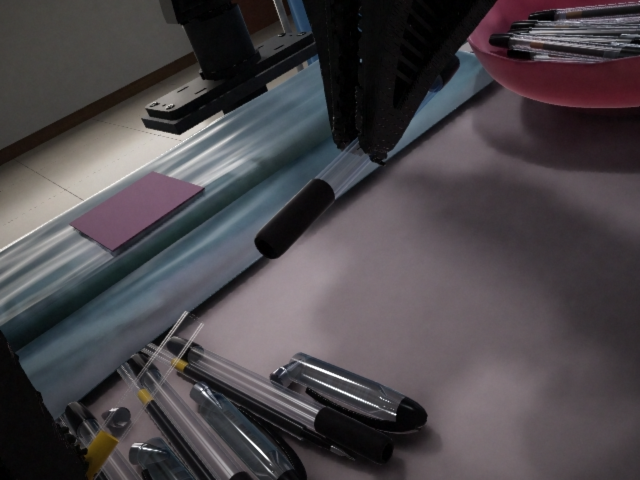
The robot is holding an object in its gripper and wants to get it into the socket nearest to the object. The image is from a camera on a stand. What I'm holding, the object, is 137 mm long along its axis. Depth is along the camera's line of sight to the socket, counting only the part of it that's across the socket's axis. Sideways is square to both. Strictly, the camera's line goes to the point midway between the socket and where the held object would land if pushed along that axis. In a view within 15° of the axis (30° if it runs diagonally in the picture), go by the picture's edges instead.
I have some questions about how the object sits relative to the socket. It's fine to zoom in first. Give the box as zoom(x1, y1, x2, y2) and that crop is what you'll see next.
zoom(30, 170, 330, 470)
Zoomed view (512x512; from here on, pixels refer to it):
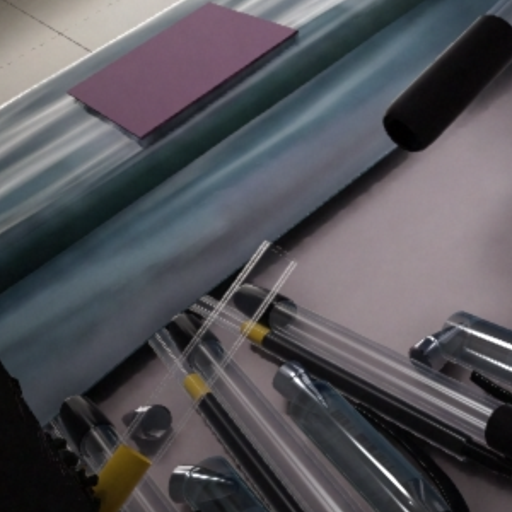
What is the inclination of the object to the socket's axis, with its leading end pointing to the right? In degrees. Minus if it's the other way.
-7
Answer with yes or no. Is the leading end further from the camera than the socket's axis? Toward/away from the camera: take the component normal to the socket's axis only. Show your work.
Leading end at x=281, y=252, socket at x=402, y=132
Gap along the axis ≈ 28.9 mm
Pushed straight in, it lands at x=401, y=120
Its miss has a component of 8.7 px nearer to the camera
Scale that way ≈ 3.07 px/mm
Offset = 8.7 / 3.07 = 2.8 mm
So: No
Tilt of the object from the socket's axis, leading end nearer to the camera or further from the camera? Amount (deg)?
Nearer, 10°
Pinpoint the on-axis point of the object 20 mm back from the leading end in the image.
x=191, y=377
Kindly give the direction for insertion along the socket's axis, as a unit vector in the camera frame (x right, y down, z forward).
[0.53, -0.64, 0.55]
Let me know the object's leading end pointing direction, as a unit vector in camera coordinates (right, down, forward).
[0.50, -0.77, 0.39]
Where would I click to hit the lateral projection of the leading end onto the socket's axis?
x=284, y=263
